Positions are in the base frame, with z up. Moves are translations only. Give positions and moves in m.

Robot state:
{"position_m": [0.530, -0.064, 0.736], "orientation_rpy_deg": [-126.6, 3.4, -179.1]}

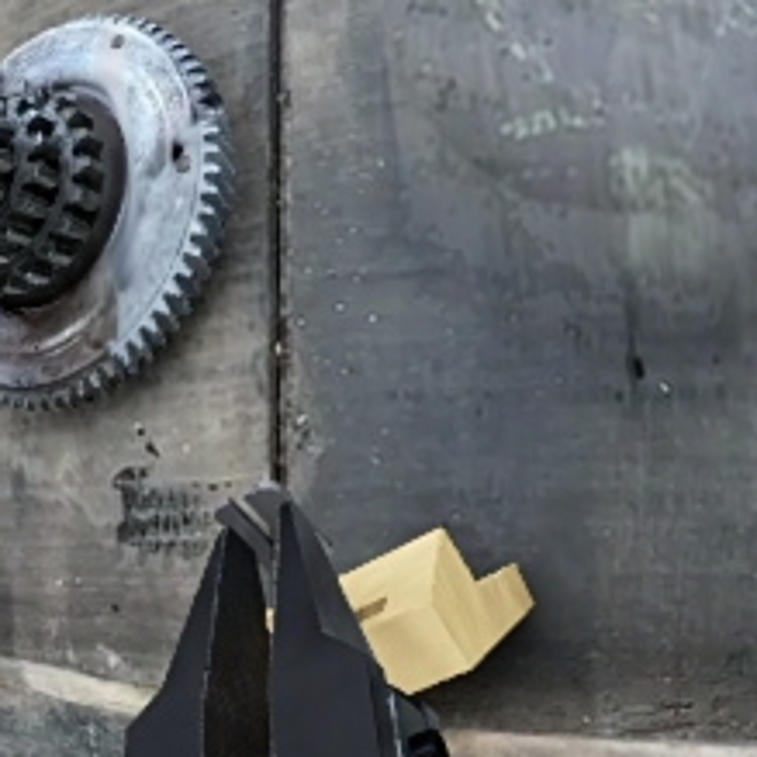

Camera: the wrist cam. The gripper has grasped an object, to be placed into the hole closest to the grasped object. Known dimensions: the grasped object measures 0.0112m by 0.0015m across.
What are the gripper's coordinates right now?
[0.530, -0.064, 0.736]

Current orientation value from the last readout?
[-126.6, 3.4, -179.1]
